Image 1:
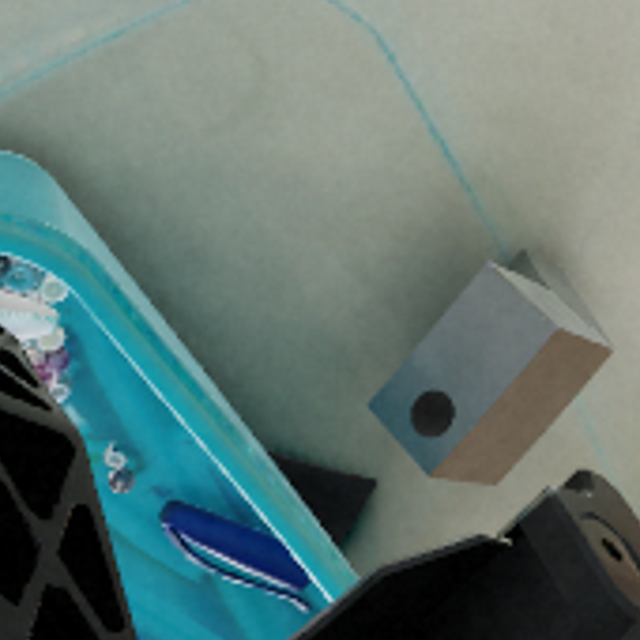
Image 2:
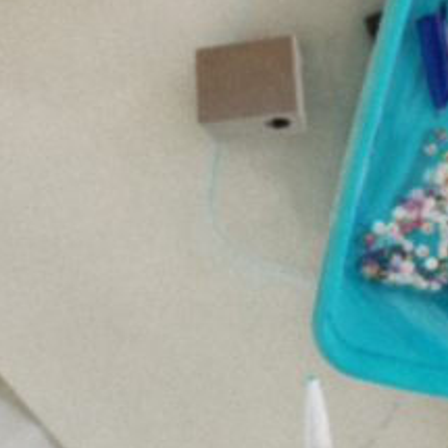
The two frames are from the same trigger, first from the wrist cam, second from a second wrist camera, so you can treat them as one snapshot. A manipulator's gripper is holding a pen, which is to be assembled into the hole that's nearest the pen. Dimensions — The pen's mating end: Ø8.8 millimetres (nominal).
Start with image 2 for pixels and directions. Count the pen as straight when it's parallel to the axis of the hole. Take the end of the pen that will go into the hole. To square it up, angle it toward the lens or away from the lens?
Toward the lens
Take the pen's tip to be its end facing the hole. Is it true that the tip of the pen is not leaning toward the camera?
Yes
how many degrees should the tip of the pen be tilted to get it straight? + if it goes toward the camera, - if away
+12°
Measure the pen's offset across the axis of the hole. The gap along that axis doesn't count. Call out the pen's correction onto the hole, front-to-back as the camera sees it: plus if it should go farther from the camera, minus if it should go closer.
-6 mm
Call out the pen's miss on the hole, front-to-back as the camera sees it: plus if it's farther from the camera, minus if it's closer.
+6 mm
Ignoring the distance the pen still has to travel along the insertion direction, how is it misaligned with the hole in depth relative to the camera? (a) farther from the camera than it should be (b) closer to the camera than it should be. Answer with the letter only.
a
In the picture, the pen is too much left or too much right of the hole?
Too much right
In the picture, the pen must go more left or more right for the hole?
More left
